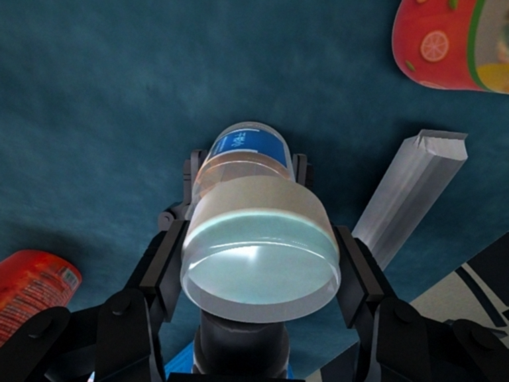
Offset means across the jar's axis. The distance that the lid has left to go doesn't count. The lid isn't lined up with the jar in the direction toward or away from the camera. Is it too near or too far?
Too near
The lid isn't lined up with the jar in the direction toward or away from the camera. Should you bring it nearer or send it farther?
Farther
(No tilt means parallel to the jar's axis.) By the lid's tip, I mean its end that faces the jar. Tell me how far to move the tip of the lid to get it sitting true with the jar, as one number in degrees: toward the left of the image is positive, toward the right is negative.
-2°
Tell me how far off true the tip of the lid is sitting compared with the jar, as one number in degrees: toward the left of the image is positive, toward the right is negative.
2°
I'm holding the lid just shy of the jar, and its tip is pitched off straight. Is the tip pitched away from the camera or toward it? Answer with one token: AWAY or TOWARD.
TOWARD
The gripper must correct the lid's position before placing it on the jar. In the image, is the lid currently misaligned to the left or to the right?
To the right
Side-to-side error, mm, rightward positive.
9.2 mm
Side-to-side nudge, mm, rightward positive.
-9.2 mm
